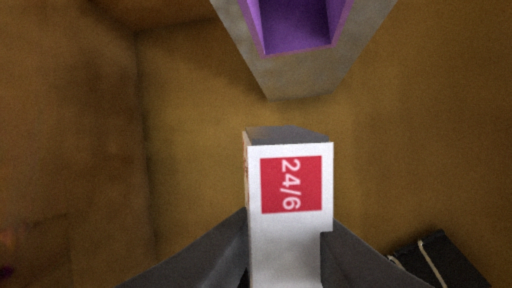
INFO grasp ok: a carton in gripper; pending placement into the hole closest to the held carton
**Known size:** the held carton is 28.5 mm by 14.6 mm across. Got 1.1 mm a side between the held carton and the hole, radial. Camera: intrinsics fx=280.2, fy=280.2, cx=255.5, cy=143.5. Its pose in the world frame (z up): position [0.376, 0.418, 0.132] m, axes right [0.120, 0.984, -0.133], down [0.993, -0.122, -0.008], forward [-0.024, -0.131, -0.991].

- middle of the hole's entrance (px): (298, 24)
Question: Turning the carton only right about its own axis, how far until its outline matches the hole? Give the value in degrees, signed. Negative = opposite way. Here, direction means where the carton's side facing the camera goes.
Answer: -12
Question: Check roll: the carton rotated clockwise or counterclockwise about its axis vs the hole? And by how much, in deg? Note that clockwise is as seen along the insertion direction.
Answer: clockwise, 12 degrees
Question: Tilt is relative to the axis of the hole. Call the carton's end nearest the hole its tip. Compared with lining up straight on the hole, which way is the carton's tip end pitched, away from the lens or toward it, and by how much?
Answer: Toward the lens, 8°
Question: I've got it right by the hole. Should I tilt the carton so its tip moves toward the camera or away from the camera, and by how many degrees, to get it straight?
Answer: Tip away from the camera, 8°
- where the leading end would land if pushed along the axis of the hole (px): (266, 36)
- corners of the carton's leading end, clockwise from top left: (242, 127), (296, 124), (333, 135), (246, 139)
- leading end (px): (277, 130)
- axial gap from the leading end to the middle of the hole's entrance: 20.6 mm
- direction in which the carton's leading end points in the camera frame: [-0.03, -0.99, -0.13]
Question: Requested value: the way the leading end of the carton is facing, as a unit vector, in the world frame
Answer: [-0.98, 0.11, 0.15]
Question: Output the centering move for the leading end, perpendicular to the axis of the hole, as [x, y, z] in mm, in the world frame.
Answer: [0.0, 6.9, 3.6]
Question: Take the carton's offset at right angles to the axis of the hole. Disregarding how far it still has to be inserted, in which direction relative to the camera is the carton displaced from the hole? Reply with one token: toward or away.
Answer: away
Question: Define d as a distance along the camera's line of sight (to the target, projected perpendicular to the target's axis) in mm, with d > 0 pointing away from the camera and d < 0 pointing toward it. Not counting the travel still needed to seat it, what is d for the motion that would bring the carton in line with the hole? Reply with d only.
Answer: -3.6
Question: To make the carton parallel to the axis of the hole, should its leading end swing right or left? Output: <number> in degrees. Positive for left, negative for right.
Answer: 6
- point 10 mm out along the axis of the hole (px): (304, 72)
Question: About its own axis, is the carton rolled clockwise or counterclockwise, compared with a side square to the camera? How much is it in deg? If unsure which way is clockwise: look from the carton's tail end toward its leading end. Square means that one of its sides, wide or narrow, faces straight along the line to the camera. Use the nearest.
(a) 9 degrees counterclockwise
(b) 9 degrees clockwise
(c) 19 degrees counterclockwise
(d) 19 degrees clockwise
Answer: b
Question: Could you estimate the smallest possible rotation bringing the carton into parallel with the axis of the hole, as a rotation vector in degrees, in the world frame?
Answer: [0, -8, 6]
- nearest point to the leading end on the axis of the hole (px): (310, 125)
